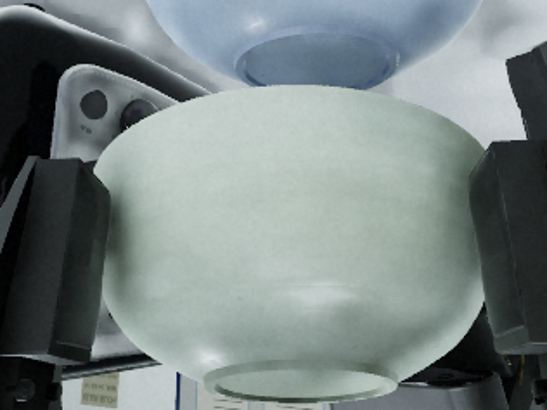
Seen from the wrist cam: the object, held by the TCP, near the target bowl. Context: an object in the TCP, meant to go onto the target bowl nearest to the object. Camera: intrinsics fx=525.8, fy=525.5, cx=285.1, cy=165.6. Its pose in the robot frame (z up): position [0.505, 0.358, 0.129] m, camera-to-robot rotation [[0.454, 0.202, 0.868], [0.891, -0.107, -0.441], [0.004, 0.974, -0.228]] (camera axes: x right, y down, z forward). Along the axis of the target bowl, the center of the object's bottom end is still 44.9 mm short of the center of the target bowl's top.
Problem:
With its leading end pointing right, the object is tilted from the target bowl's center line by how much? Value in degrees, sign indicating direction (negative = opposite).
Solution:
-1
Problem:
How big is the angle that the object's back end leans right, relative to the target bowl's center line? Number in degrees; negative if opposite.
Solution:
1
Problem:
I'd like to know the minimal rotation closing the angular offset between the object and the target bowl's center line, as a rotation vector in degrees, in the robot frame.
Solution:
[9, 17, 0]
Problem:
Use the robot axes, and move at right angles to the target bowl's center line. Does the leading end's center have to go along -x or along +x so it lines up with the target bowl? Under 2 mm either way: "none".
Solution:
-x
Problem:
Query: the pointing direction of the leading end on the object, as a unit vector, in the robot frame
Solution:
[0.29, -0.15, -0.94]
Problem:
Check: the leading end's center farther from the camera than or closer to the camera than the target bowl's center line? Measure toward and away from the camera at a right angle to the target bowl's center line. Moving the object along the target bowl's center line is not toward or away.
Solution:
Farther
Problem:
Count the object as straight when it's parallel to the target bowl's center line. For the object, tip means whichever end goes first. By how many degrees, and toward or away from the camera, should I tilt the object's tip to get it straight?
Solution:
19 degrees, toward the camera.
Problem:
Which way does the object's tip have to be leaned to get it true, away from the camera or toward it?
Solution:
Toward
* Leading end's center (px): [294, 210]
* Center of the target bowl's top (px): [315, 70]
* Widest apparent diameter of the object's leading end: 403 px
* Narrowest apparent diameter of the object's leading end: 198 px
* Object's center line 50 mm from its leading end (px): [297, 364]
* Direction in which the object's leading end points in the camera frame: [-0.01, -0.84, 0.54]
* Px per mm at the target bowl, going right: 3.0
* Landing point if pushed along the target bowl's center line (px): [293, 86]
